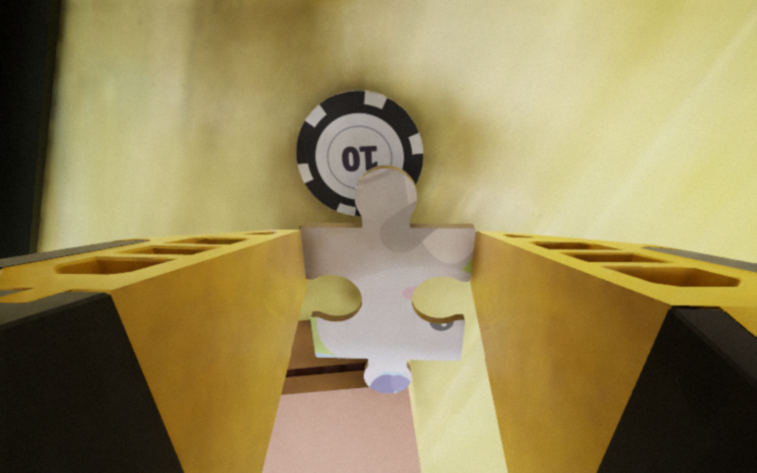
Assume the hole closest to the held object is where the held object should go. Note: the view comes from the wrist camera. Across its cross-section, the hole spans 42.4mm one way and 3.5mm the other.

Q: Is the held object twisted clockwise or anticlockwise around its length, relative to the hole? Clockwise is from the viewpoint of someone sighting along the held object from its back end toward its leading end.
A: clockwise
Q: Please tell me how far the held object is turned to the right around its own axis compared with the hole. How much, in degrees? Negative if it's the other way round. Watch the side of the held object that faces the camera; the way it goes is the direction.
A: -2.3
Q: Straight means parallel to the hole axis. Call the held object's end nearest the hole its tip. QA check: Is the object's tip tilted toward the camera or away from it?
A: The tip is tilted 1.9° away from the camera.
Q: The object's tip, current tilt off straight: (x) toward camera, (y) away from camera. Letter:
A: y
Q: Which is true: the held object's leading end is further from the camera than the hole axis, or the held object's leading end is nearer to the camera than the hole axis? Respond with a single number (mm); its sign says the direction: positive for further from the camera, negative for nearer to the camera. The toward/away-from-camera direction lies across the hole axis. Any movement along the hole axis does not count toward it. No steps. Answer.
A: -18.1
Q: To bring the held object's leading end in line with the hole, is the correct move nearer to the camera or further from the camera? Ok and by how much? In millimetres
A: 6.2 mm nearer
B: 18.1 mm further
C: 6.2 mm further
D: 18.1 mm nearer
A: B
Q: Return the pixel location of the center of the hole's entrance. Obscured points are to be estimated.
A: [318, 370]
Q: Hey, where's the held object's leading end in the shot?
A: [387, 390]
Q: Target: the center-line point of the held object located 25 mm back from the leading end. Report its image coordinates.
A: [387, 327]
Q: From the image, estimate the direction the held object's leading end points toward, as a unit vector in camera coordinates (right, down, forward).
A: [0.02, 0.88, 0.47]
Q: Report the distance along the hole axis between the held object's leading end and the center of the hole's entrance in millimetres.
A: 1.8 mm
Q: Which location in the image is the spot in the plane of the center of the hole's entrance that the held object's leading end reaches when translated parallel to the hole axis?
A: [388, 394]
